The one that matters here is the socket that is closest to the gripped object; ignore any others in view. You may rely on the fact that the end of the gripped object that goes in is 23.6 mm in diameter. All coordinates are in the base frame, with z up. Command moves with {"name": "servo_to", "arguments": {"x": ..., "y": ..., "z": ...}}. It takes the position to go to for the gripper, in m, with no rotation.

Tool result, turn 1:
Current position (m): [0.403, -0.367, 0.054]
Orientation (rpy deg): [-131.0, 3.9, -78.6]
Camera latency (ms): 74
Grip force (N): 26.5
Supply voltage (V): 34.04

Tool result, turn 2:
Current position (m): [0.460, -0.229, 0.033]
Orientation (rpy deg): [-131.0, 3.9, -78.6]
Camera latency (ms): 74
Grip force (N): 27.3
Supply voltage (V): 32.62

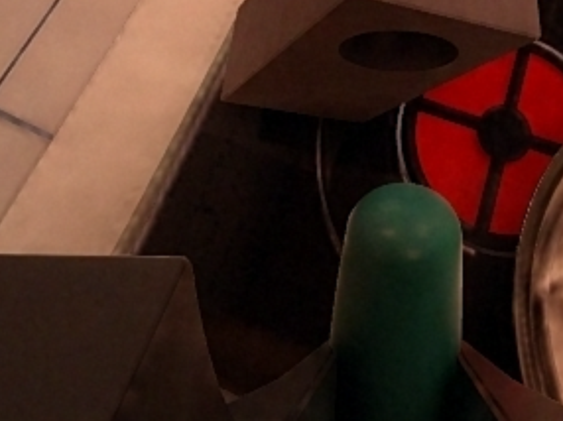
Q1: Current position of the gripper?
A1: [0.460, -0.229, 0.033]
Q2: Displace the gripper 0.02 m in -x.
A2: {"name": "servo_to", "arguments": {"x": 0.440, "y": -0.229, "z": 0.033}}
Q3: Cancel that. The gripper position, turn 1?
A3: [0.403, -0.367, 0.054]
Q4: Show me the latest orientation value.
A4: [-131.0, 3.9, -78.6]
